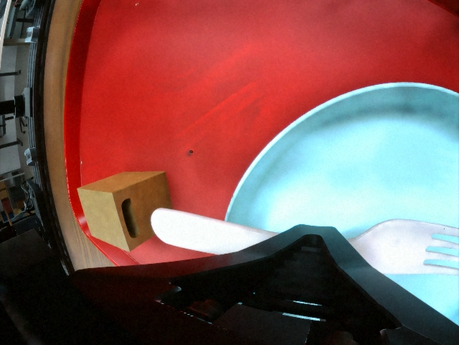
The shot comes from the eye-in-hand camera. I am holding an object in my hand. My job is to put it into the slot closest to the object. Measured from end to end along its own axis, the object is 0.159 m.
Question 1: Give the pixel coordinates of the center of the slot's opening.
(130, 219)
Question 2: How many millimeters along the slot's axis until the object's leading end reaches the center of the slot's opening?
14.4 mm
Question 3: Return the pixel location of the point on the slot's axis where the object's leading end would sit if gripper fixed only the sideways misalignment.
(145, 222)
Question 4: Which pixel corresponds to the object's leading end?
(153, 224)
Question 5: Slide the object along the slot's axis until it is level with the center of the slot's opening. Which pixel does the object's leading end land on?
(137, 220)
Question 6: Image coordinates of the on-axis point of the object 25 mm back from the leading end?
(185, 230)
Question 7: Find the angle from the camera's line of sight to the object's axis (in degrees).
43.2
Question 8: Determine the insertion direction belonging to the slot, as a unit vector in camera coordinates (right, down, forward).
[-0.89, 0.01, 0.46]
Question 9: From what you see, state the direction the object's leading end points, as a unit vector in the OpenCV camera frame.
[-0.88, 0.00, 0.47]
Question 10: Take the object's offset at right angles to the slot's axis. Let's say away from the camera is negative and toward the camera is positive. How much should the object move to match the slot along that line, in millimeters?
+6.5 mm
